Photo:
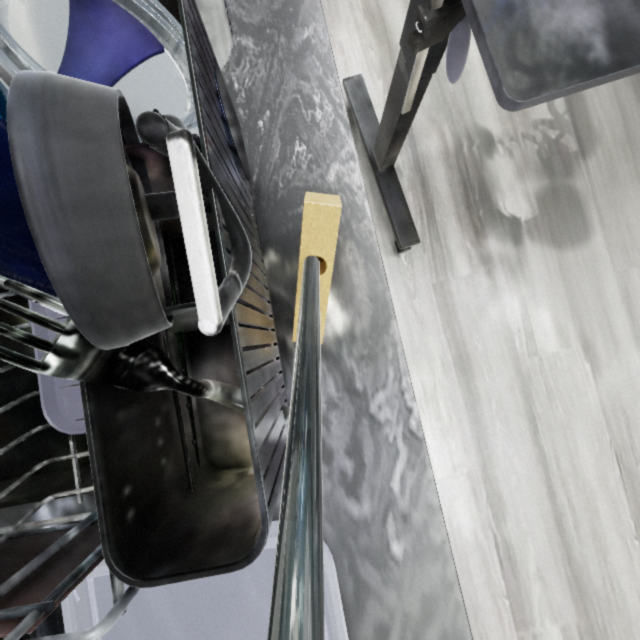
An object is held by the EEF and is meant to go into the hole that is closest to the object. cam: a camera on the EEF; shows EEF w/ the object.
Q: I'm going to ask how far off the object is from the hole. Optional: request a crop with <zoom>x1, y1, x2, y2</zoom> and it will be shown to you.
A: <zoom>270, 230, 370, 330</zoom>
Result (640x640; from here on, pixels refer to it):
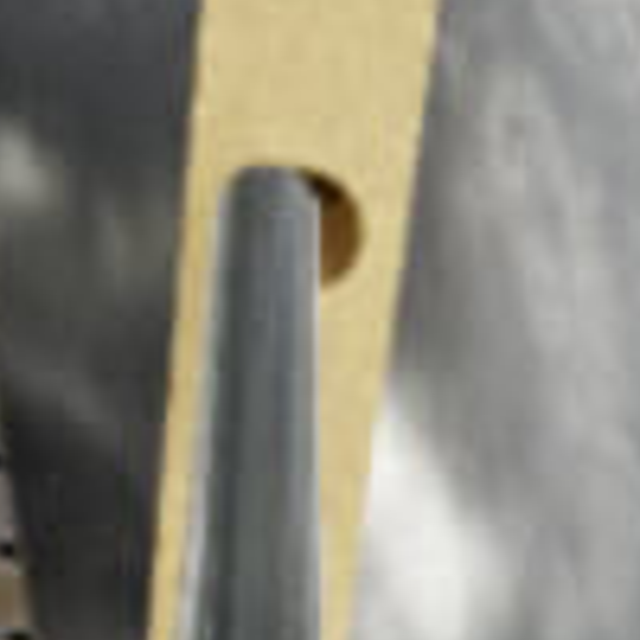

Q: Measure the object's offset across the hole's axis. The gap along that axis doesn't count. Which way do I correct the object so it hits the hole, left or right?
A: right

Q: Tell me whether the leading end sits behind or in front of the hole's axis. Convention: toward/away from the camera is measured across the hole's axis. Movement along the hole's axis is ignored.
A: in front

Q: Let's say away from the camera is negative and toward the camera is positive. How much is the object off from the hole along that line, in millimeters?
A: +3 mm

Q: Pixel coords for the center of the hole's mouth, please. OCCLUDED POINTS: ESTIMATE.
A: [295, 232]

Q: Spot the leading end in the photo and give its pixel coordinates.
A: [266, 210]

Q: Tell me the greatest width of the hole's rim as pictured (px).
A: 136 px

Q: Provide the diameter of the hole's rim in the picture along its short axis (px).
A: 127 px

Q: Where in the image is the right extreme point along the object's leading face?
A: [316, 213]

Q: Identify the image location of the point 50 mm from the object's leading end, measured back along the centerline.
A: [256, 443]

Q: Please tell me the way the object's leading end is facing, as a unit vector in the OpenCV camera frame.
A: [-0.01, -0.53, 0.85]

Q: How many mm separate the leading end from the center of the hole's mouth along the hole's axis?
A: 3 mm

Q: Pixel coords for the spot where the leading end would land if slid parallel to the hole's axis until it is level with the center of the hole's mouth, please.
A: [267, 200]

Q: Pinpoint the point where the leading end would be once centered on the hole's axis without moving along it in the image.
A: [295, 243]
